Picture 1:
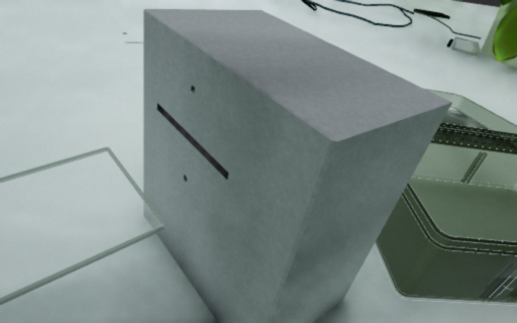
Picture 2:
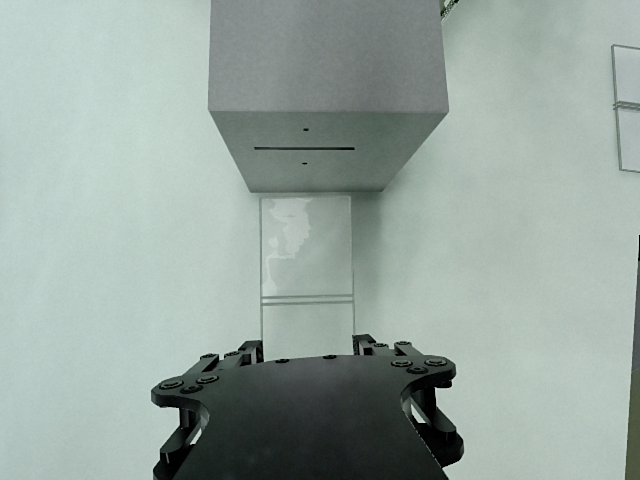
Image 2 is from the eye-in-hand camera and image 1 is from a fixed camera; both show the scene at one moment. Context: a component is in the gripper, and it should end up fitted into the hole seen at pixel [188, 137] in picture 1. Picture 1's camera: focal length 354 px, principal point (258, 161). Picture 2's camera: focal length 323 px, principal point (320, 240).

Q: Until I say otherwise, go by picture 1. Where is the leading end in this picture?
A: (134, 182)
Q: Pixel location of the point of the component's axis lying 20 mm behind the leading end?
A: (74, 204)
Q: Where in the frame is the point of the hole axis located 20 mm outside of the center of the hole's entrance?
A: (135, 150)
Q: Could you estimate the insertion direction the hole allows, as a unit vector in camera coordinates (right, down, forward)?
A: [0.76, -0.25, 0.60]
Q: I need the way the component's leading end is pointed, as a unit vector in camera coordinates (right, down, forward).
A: [0.77, -0.32, 0.55]
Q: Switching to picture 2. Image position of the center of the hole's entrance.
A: (305, 148)
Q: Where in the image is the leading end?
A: (305, 196)
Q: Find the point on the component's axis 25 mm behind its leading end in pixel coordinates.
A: (306, 243)
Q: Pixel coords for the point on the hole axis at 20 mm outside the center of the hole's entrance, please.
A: (306, 187)
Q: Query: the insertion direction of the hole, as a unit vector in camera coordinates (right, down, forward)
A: [-0.03, -0.99, 0.15]
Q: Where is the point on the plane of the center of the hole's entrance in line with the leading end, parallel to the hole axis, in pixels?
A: (304, 159)
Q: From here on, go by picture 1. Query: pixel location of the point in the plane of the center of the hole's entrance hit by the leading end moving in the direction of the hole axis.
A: (186, 167)
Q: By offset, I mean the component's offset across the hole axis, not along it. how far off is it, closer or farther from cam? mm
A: farther, 9.0 mm
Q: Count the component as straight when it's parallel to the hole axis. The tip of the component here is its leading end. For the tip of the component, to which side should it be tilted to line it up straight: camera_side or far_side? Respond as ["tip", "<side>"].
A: ["tip", "far_side"]
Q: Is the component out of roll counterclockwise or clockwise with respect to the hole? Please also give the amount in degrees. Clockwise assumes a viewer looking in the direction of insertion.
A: Counterclockwise, 0.9°
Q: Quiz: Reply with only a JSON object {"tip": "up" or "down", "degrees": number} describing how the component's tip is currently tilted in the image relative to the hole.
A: {"tip": "up", "degrees": 3.8}
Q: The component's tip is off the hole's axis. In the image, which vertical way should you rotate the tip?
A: Down
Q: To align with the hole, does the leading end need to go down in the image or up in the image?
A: Up
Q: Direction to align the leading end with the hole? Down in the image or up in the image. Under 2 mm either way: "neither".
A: Up
